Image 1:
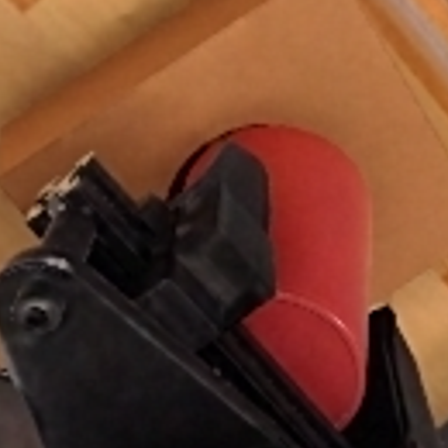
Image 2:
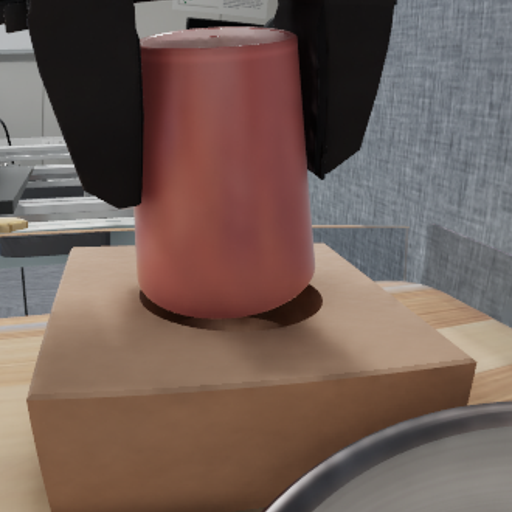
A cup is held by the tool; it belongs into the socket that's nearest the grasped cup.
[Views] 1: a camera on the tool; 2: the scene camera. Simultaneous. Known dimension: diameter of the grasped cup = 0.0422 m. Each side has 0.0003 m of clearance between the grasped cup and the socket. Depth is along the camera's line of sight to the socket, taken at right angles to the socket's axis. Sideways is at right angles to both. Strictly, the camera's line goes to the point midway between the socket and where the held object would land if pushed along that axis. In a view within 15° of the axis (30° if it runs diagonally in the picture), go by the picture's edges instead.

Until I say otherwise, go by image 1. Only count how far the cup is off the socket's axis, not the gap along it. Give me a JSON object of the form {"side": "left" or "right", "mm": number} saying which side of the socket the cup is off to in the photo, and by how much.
{"side": "right", "mm": 3.5}

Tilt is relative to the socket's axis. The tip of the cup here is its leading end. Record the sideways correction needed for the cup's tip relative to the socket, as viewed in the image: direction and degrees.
Left, 14°

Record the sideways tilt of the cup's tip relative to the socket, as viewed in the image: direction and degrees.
Right, 14°

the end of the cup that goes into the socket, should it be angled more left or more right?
left

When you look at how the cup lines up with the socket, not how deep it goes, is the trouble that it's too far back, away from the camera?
No
